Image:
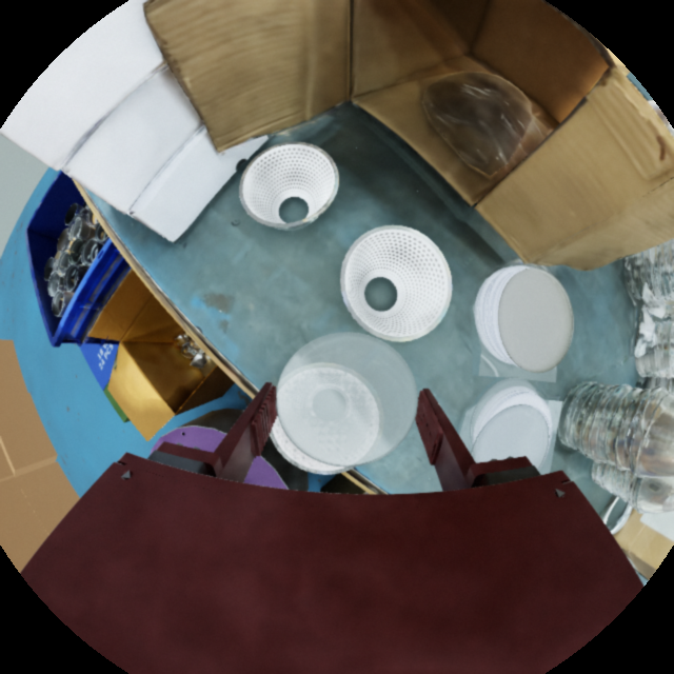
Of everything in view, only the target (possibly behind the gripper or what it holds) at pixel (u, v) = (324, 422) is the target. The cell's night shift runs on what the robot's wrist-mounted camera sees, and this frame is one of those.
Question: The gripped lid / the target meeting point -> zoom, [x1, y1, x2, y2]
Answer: [180, 260, 480, 560]
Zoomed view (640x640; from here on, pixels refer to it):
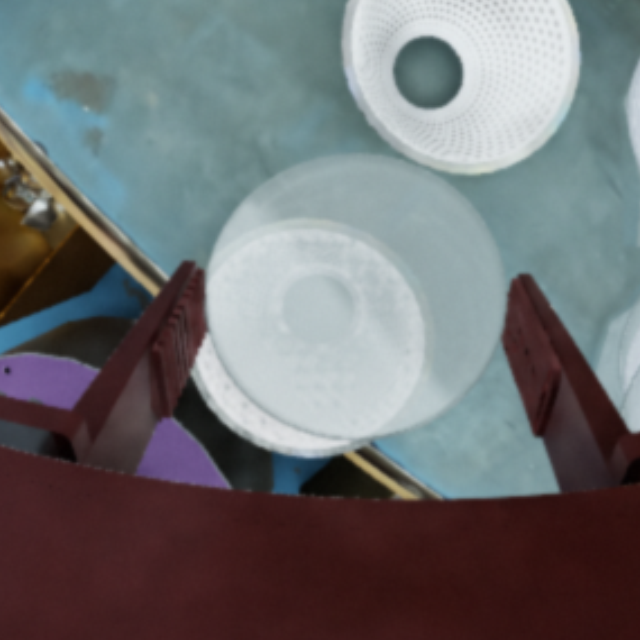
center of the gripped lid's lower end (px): (355, 306)
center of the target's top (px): (307, 345)
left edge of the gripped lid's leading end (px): (206, 302)
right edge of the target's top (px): (436, 344)
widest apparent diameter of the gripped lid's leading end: 299 px
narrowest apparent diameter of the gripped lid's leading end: 282 px
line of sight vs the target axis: 17 degrees
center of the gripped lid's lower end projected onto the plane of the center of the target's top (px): (355, 298)
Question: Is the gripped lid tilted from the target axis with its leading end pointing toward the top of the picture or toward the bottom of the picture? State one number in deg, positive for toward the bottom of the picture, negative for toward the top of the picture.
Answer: -5
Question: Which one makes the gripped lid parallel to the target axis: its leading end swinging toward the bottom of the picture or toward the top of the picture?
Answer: down
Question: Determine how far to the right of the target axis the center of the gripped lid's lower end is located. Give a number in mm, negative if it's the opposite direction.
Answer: 14.5
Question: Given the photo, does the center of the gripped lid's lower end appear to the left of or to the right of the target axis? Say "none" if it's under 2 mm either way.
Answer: right
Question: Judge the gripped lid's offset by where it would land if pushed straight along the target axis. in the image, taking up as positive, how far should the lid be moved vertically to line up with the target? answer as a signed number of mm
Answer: -14.8 mm
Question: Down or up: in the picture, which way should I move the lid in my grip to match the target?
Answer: down
